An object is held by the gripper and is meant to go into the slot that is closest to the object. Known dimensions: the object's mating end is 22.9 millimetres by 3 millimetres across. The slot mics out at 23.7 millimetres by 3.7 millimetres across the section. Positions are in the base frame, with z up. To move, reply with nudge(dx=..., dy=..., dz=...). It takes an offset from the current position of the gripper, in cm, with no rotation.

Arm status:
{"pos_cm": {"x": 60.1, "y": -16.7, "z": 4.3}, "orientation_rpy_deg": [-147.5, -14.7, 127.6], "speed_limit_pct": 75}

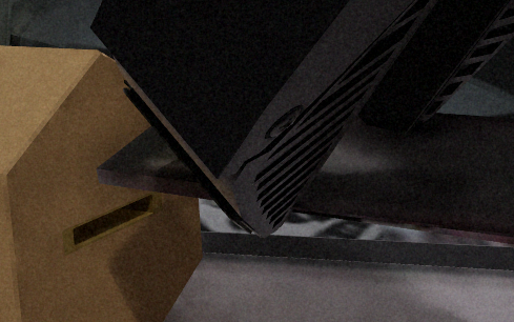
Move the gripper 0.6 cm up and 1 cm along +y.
nudge(dx=0.0, dy=1.0, dz=0.6)
